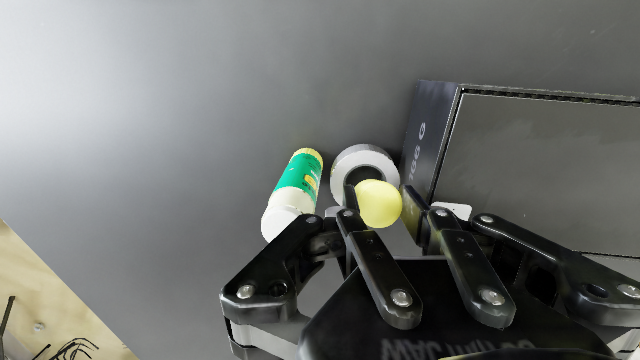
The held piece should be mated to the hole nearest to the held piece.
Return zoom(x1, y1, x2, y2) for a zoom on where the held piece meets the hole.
zoom(290, 150, 400, 260)
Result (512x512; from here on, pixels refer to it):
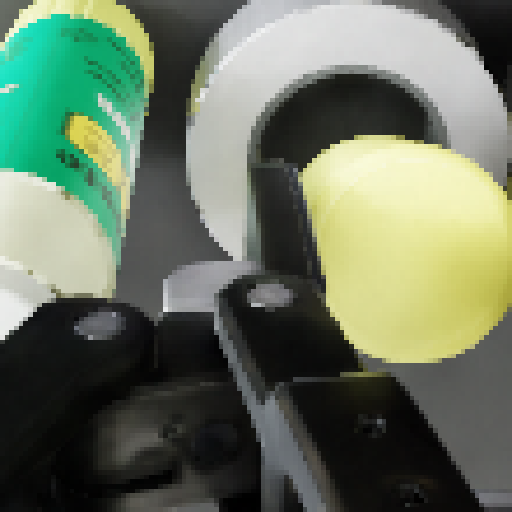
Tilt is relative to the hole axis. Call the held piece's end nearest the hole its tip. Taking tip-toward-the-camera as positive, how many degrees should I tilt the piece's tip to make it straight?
20 degrees
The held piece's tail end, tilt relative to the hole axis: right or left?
right
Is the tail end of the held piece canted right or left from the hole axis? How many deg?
8° right
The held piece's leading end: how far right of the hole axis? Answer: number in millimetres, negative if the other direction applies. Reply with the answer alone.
2.0
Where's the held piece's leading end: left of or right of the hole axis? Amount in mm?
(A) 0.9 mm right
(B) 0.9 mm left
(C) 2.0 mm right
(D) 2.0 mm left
C
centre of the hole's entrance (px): [347, 159]
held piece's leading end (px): [377, 231]
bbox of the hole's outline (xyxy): [257, 74, 440, 239]
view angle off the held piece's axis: 12°
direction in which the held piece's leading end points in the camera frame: [0.03, -0.04, 1.00]
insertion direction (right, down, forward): [0.07, -0.39, 0.92]
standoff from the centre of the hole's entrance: 30.2 mm
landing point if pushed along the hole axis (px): [358, 155]
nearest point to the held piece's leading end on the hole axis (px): [365, 235]
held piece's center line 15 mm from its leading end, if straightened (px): [388, 277]
